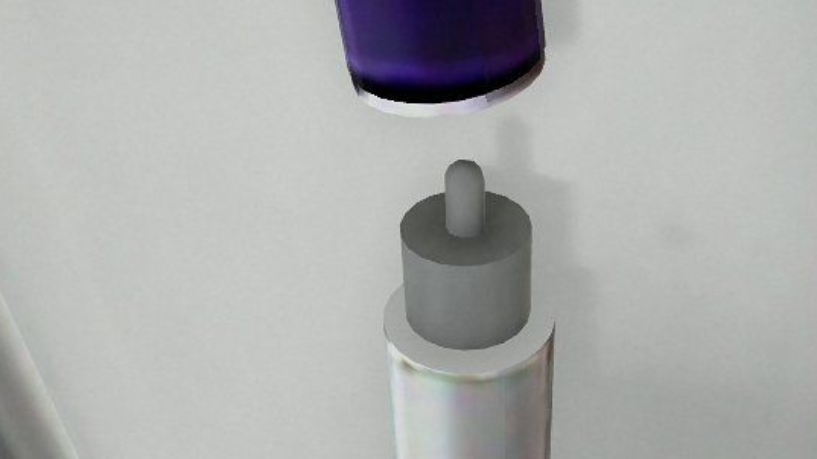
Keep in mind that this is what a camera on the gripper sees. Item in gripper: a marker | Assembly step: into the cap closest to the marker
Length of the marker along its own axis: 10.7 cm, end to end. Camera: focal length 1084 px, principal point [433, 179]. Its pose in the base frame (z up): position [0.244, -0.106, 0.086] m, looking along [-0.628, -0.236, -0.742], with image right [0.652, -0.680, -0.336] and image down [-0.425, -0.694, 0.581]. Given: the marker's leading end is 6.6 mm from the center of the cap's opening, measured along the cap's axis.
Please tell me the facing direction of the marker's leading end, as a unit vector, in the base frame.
[0.67, 0.74, -0.07]
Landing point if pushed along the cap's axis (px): [451, 78]
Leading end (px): [463, 161]
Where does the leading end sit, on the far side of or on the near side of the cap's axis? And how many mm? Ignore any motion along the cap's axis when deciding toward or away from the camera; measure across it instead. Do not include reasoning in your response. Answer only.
Near side, 2 mm
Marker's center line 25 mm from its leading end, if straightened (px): [500, 414]
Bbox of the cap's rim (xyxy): [368, 26, 529, 108]
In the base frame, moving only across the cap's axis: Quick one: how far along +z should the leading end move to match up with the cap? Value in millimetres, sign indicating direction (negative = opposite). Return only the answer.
-2
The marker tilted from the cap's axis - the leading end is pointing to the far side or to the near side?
Far side
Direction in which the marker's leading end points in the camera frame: [-0.04, -0.84, -0.54]
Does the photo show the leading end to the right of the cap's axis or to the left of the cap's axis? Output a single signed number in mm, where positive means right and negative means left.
0
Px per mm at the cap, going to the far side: 7.4
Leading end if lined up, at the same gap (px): [459, 147]
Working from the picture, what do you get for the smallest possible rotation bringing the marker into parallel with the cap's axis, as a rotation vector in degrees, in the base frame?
[3, -2, 5]
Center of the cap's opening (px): [447, 65]
